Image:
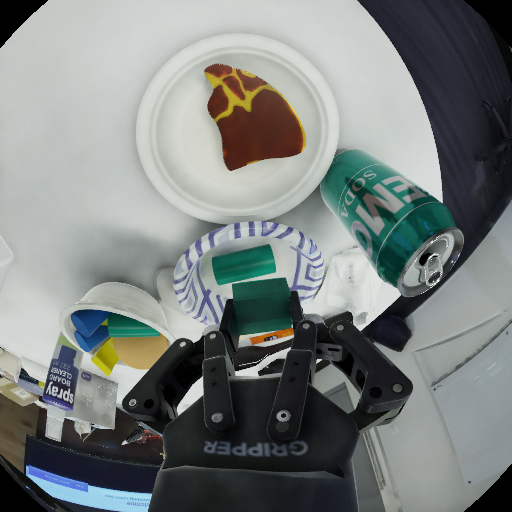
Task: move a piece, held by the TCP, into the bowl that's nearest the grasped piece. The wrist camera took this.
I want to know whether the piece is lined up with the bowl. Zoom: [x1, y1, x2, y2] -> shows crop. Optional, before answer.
[80, 120, 390, 430]
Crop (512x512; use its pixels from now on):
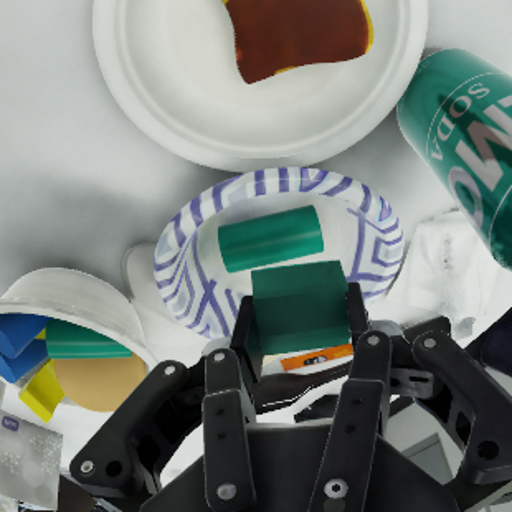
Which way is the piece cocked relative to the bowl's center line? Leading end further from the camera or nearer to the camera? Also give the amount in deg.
further, 1°
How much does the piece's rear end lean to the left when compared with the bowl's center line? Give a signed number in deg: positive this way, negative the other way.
1
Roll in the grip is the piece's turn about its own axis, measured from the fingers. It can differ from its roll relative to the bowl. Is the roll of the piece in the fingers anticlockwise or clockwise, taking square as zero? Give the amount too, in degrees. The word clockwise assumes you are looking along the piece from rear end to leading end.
clockwise, 9°
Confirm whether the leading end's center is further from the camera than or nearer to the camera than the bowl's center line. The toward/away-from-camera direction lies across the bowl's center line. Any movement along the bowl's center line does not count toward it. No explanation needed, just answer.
nearer
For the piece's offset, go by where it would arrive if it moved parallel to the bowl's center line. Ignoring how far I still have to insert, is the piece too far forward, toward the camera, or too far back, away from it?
It's too far forward.
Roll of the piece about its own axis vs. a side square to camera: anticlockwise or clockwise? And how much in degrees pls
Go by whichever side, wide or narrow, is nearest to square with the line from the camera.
clockwise, 5°
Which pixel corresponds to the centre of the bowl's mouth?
(284, 280)
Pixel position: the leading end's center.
(293, 275)
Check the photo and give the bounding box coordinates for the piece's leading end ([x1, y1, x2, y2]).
[251, 257, 333, 292]
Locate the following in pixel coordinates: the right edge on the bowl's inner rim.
(388, 258)
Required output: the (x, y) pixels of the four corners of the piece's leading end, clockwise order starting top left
(251, 267), (333, 257), (331, 282), (255, 292)
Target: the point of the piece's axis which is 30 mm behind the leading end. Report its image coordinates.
(302, 324)
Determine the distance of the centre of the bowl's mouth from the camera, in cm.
22.3 cm
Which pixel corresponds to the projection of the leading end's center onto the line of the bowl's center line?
(290, 310)
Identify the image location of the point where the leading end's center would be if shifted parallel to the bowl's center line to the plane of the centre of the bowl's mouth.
(286, 244)
